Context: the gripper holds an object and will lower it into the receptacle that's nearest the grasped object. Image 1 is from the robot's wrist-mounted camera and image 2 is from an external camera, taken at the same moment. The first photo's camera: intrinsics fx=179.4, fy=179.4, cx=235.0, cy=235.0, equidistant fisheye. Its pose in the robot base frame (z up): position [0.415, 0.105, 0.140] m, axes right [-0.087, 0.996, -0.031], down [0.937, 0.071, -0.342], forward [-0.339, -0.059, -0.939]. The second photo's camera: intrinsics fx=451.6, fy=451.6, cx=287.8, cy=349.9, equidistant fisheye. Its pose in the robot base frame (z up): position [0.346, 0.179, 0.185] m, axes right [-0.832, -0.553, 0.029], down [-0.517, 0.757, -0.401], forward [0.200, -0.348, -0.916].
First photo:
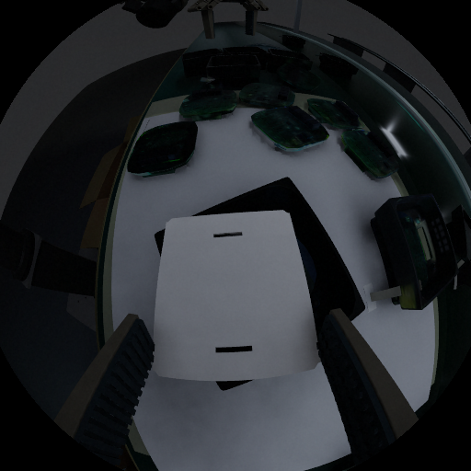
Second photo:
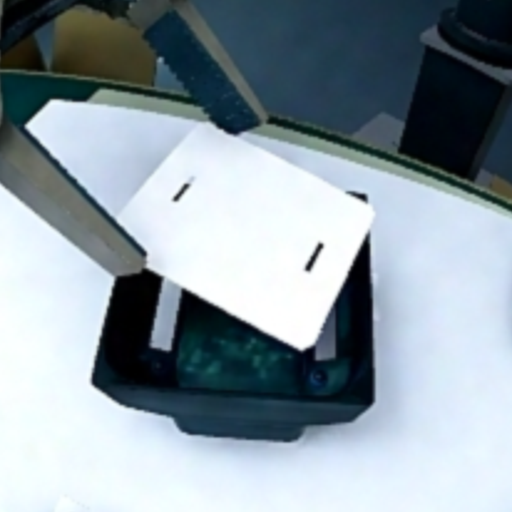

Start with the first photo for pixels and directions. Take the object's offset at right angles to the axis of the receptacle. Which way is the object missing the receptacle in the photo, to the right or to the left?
It's missing it to the left.
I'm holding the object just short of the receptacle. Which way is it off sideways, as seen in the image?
Left.
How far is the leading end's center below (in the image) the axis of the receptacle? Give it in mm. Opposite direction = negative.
5.7
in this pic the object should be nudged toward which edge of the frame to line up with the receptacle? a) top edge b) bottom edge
a
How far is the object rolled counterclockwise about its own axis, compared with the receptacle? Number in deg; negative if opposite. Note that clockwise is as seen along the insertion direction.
-21.6
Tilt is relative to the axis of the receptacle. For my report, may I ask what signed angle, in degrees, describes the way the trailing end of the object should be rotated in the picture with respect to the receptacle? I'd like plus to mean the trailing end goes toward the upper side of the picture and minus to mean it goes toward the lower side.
-13.2°
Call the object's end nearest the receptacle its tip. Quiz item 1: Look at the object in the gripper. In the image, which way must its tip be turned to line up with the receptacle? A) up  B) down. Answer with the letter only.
A
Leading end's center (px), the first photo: (230,287)
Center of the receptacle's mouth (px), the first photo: (262,276)
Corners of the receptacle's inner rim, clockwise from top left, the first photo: (157,235), (287,179), (362,307), (223,387)
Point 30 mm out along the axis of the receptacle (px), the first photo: (273,264)
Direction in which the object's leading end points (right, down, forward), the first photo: [0.04, 0.55, 0.84]
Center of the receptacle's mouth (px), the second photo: (240,275)
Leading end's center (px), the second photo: (247,222)
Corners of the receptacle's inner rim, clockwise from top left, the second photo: (147,187), (362,196), (368,398), (95,379)
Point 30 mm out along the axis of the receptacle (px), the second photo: (234,219)
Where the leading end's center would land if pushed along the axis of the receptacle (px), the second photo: (248,239)
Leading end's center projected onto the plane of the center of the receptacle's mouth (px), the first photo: (231,288)
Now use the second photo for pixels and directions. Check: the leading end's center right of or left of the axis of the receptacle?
Right
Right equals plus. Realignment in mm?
-4.0 mm
